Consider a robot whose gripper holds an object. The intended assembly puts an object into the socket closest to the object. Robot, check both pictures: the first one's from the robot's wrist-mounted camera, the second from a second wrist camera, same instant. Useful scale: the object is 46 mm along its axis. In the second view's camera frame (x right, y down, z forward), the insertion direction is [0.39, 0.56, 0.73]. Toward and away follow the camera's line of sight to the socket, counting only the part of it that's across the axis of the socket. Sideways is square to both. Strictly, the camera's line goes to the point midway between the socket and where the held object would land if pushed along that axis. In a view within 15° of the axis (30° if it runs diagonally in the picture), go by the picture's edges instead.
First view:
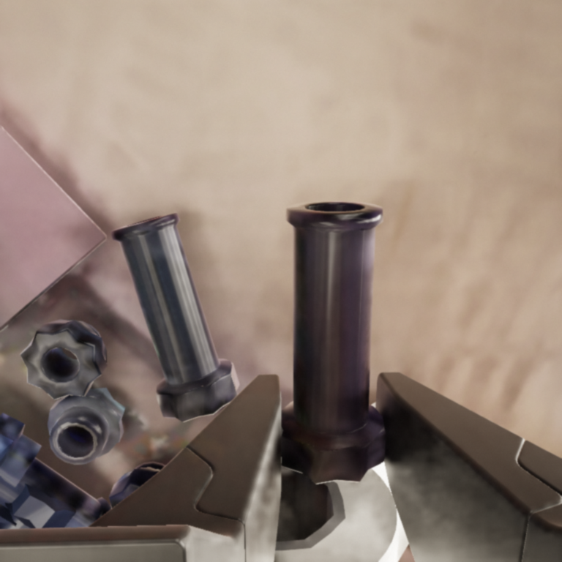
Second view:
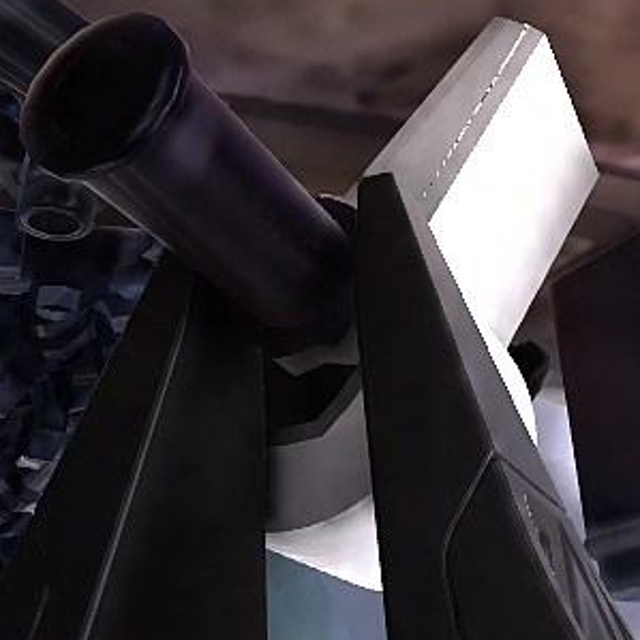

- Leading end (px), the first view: (330, 454)
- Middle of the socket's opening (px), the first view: (277, 501)
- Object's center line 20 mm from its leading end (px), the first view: (331, 354)
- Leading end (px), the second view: (327, 296)
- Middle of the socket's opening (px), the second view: (285, 347)
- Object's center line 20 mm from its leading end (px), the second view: (246, 222)
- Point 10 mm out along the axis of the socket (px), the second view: (249, 318)
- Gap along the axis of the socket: 9 mm
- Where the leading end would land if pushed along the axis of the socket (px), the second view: (355, 323)
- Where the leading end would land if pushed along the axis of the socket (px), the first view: (328, 495)
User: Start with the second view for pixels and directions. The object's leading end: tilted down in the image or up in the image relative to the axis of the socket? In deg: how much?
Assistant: 0.8 deg up
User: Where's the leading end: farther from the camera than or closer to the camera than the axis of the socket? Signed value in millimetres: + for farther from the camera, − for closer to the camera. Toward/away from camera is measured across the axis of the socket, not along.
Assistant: -6
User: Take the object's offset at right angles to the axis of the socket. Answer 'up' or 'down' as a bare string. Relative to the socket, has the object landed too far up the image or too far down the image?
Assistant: up
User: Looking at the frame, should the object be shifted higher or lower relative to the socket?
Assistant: Lower
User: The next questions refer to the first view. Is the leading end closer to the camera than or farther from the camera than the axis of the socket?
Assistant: Farther
